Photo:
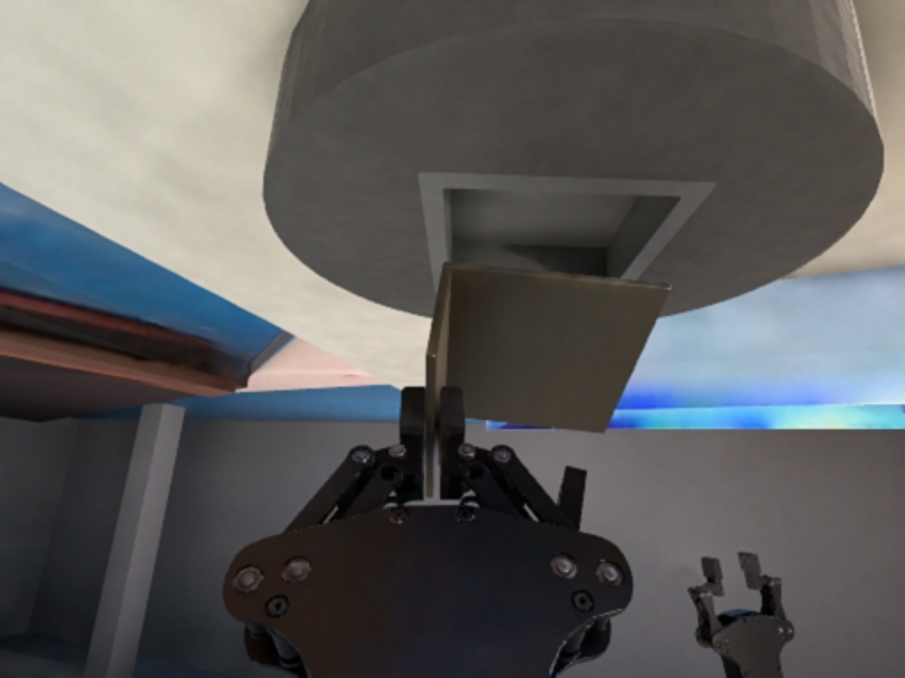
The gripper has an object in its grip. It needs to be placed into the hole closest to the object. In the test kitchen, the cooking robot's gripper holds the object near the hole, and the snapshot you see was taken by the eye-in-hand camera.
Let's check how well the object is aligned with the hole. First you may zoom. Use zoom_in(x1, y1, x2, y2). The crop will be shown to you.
zoom_in(300, 130, 830, 660)
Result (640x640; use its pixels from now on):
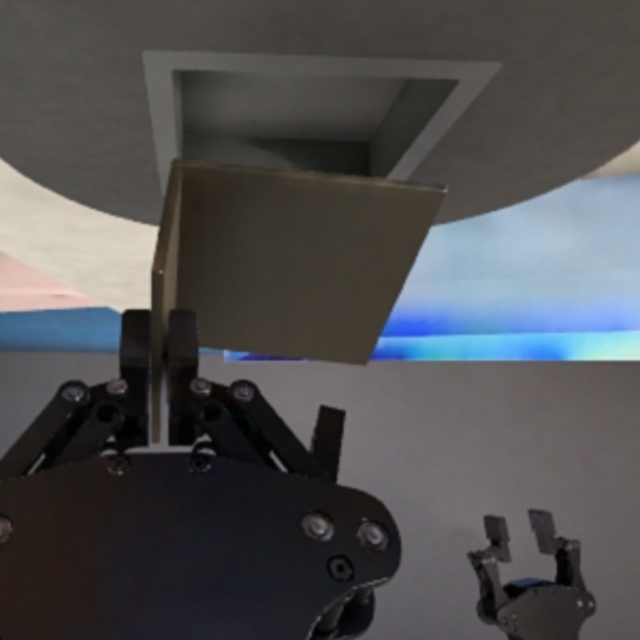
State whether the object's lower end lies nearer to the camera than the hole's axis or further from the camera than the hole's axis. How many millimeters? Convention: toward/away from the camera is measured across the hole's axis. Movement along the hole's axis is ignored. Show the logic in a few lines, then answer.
Leading end at (283, 273), hole at (290, 146)
Gap along the axis ≈ 42.4 mm
Pushed straight in, it lands at (284, 145)
Its miss has a component of 1.3 px nearer to the camera
Scale that way ≈ 1.38 px/mm
Offset = 1.3 / 1.38 = 0.9 mm
Answer: 0.9 mm nearer
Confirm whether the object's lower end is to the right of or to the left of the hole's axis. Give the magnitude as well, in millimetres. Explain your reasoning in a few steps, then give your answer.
Leading end at (283, 273), hole at (290, 146)
Gap along the axis ≈ 42.4 mm
Pushed straight in, it lands at (284, 145)
Its miss has a component of 6.2 px to the left
Scale that way ≈ 3.15 px/mm
Offset = 6.2 / 3.15 = 2.0 mm
Answer: 2.0 mm left
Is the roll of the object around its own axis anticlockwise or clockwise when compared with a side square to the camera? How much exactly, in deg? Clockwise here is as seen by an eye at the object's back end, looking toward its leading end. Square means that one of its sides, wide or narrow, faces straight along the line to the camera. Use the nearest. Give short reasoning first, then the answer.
Across its leading end, its midline runs from (168, 261) to (400, 285)
Square to the camera, that would run from (169, 273) to (404, 272)
So it's rolled about 9° clockwise
Answer: 9 degrees clockwise
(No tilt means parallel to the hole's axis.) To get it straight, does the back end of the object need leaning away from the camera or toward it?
Away from the camera
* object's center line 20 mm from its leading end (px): (284, 326)
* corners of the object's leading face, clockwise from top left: (172, 156), (447, 183), (366, 360), (166, 338)
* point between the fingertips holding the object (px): (158, 329)
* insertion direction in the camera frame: [0.05, -0.96, 0.28]
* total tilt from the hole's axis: 28 degrees
